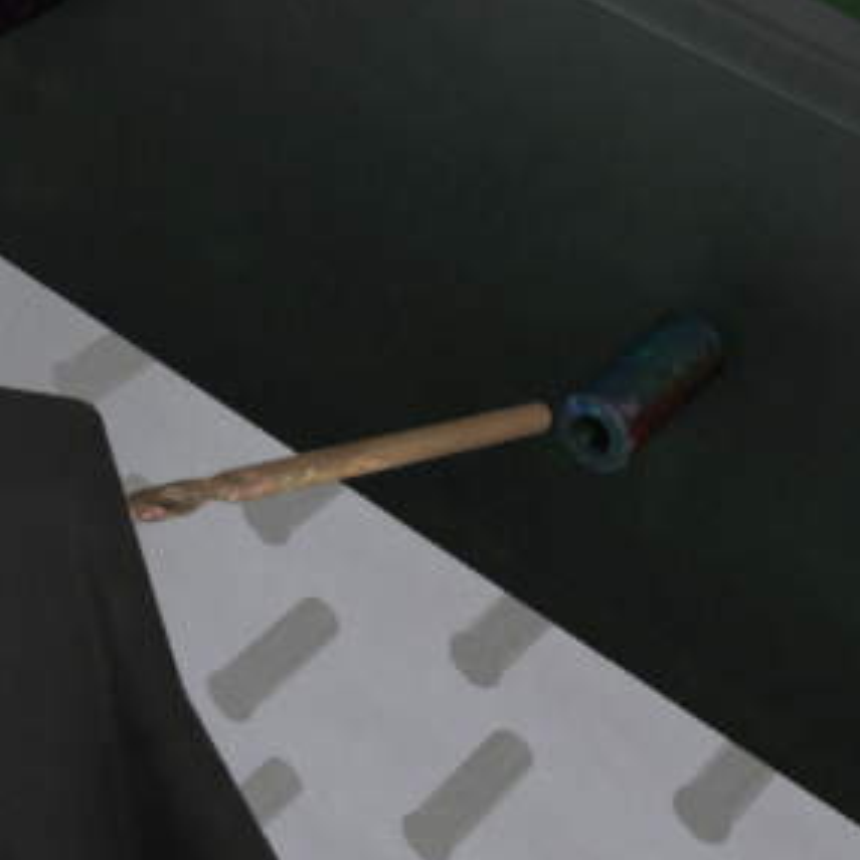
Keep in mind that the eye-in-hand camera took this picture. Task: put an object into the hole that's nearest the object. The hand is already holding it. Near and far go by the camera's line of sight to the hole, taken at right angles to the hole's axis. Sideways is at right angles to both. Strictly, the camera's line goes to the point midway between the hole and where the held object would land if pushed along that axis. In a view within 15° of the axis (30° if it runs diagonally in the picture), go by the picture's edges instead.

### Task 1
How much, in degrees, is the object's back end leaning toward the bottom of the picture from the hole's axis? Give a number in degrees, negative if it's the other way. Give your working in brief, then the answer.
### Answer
Leading end at (542, 416)
30 mm back along its center line: (228, 488)
If it were straight, that would be at (294, 629)
The difference has a component of 150.4 px toward the top of the picture
At about 15.12 px/mm, that's 150.4 / 15.12 = 9.9 mm
Its back end leans asin(9.9 / 30) = 19° that way, so its leading end points toward the bottom of the picture
Answer: -19
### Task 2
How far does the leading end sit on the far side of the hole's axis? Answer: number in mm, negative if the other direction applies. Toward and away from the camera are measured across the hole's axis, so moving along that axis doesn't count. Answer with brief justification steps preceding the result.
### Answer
Leading end at (542, 416), hole at (591, 434)
Gap along the axis ≈ 1.8 mm
Pushed straight in, it lands at (554, 405)
Its miss has a component of 8.8 px further from the camera
Scale that way ≈ 9.38 px/mm
Offset = 8.8 / 9.38 = 0.9 mm
Answer: 0.9
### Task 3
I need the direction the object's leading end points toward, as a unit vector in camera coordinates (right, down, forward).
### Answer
[0.72, -0.04, 0.69]
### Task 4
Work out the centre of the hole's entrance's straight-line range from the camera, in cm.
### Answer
20.2 cm
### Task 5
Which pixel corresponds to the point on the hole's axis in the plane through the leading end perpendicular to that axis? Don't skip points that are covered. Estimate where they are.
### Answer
(578, 446)
